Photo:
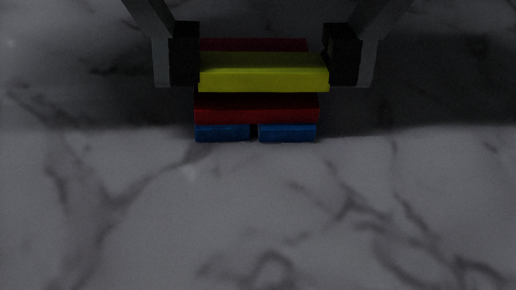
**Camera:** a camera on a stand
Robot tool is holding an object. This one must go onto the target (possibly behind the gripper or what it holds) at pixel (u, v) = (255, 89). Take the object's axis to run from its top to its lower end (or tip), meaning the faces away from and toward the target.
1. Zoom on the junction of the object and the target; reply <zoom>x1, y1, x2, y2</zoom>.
<zoom>70, 0, 340, 270</zoom>
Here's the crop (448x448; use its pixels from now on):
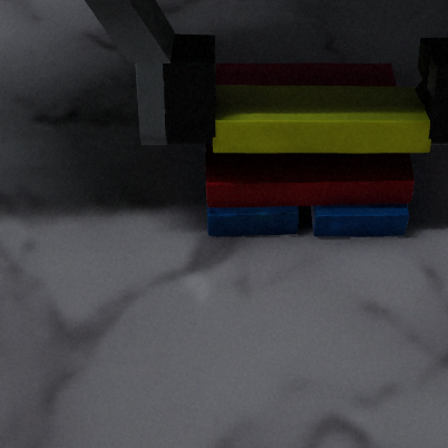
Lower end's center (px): [318, 133]
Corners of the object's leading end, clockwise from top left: [212, 115], [413, 116], [430, 153], [212, 153]
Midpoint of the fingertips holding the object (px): [318, 139]
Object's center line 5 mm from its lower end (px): [319, 111]
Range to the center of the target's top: 19.6 cm
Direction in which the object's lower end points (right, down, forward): [-0.04, 0.86, 0.50]
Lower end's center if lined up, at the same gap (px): [309, 131]
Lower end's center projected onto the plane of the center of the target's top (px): [316, 151]
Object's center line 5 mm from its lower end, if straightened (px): [319, 115]
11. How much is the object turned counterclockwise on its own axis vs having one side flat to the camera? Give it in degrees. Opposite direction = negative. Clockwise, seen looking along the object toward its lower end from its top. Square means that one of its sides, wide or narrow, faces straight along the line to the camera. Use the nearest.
6.4
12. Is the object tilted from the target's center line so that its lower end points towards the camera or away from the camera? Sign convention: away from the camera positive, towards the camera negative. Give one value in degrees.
-19.5
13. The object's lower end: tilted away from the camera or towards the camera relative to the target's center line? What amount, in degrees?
Towards, 19.5 deg
